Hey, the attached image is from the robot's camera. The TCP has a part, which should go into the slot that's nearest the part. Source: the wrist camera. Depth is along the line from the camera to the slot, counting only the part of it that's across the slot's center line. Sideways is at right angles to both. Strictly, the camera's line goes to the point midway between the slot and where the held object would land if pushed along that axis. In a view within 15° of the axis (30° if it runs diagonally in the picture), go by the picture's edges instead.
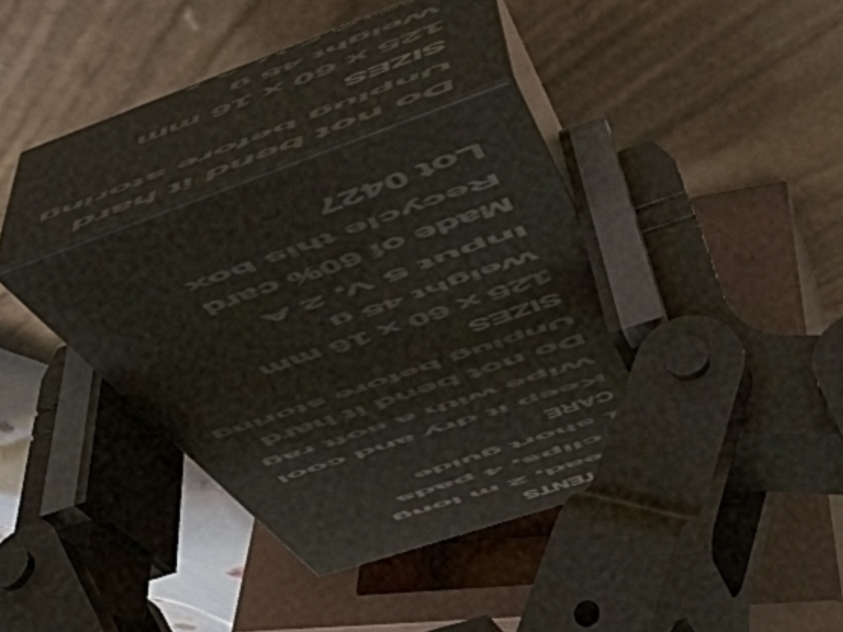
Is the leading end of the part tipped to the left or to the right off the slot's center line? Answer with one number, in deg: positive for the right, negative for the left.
-1
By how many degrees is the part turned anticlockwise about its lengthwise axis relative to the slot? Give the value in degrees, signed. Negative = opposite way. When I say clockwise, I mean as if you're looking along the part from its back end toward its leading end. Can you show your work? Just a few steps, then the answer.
Across its leading end, its midline runs from (316, 520) to (681, 407)
Matched to the slot, that would run from (319, 483) to (688, 446)
So it's rolled about 12° anticlockwise
Answer: 12
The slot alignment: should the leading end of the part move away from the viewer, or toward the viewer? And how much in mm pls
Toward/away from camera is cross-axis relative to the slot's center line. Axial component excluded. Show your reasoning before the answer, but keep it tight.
Leading end at (493, 465), slot at (534, 520)
Gap along the axis ≈ 19.4 mm
Pushed straight in, it lands at (529, 511)
Its miss has a component of 9.6 px away from the viewer
Scale that way ≈ 4.77 px/mm
Offset = 9.6 / 4.77 = 2.0 mm
Answer: 2.0 mm toward
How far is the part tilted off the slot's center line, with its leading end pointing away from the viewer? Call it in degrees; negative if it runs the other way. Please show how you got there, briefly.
If it were straight, the part would be seen about 33° from end-on
It's seen about 35° from end-on
Its back end leans 35 - 33 = 2° away from the viewer, so its leading end points toward the viewer
Answer: -2
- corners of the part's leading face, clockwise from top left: (315, 466), (666, 354), (699, 465), (317, 579)
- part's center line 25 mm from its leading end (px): (440, 393)
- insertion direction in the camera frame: [0.38, 0.63, 0.68]
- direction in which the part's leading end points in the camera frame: [0.37, 0.65, 0.66]
